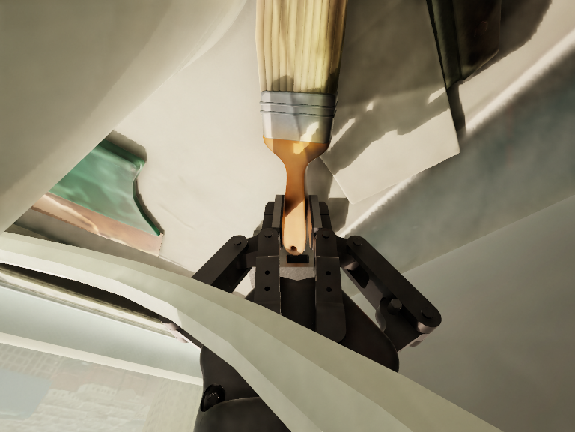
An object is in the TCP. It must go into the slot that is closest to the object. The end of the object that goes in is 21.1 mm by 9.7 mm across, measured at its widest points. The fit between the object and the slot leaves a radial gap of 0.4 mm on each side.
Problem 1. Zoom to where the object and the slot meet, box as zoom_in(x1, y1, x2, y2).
zoom_in(240, 170, 340, 270)
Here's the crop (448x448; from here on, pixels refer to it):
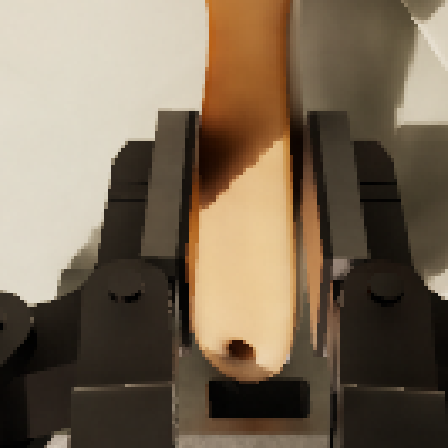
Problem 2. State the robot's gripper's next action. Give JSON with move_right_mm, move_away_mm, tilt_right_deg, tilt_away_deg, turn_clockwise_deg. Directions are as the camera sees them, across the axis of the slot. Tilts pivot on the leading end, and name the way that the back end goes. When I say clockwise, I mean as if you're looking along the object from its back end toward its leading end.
{"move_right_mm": 2.3, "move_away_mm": -7.5, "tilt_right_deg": 0, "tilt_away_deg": 3, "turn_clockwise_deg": -15}
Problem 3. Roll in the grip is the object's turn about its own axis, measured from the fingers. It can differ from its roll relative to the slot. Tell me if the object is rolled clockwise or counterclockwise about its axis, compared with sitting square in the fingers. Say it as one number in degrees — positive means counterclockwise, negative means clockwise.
-14.3
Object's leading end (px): (247, 367)
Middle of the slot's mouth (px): (257, 398)
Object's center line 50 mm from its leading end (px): (247, 198)
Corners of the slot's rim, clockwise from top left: (205, 379), (308, 378), (311, 418), (205, 419)
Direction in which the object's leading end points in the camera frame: [0.02, 0.72, 0.69]
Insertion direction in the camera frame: [0.02, 0.75, 0.66]
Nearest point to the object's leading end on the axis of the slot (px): (257, 395)
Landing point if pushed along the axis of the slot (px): (247, 370)
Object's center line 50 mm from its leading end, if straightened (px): (247, 189)
